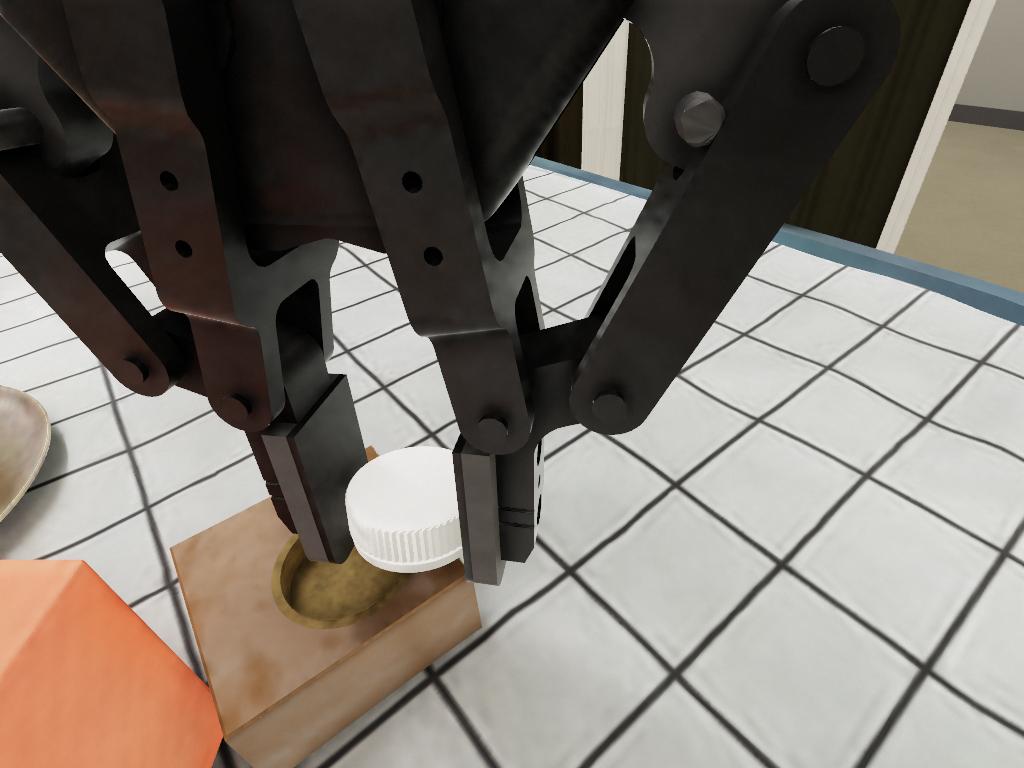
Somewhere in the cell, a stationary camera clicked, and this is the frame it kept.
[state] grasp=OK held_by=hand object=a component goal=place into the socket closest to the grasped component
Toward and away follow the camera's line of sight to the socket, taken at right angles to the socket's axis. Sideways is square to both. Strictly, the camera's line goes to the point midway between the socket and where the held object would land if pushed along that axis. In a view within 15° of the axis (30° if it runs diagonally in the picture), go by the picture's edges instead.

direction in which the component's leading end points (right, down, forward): [0.02, 0.89, 0.46]
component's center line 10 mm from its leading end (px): [414, 489]
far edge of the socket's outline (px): [331, 515]
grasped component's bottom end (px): [419, 524]
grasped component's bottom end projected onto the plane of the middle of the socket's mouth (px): [429, 561]

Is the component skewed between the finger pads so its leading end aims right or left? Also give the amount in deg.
0°
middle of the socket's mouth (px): [344, 560]

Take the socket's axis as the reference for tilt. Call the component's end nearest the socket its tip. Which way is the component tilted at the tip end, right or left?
Left

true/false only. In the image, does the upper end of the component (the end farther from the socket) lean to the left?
false

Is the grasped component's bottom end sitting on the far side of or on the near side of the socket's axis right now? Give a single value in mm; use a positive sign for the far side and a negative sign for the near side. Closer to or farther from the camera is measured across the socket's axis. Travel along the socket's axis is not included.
-10.4

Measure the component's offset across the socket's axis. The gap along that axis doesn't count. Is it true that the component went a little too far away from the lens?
No
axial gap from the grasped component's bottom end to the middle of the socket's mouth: 14.8 mm

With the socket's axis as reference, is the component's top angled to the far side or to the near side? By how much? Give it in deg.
9° to the far side

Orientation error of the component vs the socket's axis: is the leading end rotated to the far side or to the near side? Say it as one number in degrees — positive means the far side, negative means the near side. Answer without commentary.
-9
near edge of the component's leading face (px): [441, 567]
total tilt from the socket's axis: 12°
